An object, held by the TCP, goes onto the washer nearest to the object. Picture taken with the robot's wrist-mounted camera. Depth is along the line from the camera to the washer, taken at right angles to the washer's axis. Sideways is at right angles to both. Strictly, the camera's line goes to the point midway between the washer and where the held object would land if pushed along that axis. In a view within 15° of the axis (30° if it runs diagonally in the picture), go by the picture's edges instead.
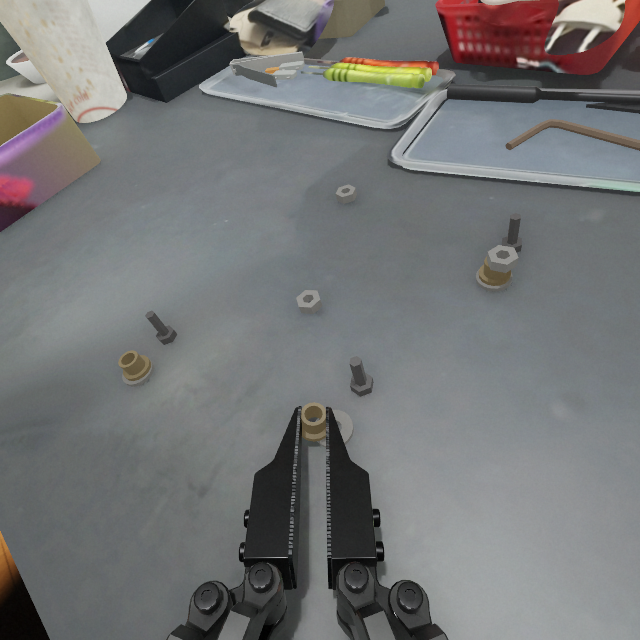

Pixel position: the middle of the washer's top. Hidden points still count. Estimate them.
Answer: x=333, y=427
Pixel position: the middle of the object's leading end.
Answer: x=314, y=425
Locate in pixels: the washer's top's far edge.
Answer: x=325, y=411
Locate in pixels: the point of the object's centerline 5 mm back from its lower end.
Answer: x=313, y=418
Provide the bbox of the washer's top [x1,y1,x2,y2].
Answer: [313, 409, 352, 447]
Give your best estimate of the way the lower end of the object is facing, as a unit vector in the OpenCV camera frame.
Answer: [0.03, 0.66, 0.75]
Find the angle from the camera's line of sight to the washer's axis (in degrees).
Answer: 28
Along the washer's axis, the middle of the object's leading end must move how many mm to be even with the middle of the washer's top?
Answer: 2.0 mm
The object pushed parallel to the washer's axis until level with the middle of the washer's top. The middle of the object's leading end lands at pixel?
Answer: x=315, y=427
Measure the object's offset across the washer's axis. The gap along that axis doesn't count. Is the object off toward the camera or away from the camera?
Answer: away from the camera
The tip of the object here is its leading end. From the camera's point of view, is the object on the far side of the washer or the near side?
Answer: The far side
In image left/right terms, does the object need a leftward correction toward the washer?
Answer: No
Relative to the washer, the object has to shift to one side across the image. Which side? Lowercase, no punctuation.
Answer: right
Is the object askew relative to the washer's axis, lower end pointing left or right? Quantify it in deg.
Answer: 11° left
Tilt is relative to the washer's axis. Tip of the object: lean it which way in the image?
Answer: Right
